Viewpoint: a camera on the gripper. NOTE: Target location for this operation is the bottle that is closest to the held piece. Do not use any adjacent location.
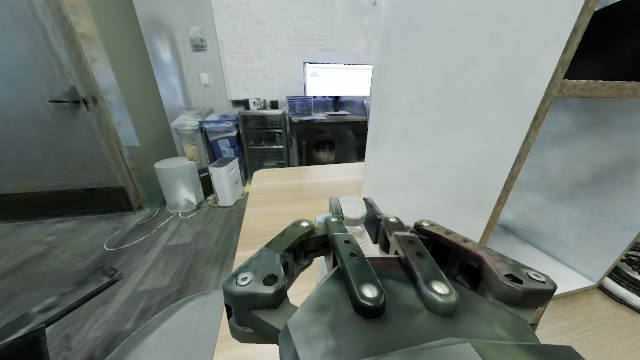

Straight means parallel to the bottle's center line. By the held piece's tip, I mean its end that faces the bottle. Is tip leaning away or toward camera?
away
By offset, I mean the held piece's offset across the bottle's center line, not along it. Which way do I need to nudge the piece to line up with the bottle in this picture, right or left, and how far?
Right, 4 mm
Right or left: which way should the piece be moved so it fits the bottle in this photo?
right
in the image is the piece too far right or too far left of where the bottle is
too far left
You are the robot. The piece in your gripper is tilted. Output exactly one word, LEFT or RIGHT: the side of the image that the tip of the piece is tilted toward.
LEFT
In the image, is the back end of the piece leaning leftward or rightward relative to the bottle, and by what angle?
Rightward, 4.4°
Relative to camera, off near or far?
Near
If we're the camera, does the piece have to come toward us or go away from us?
away from us
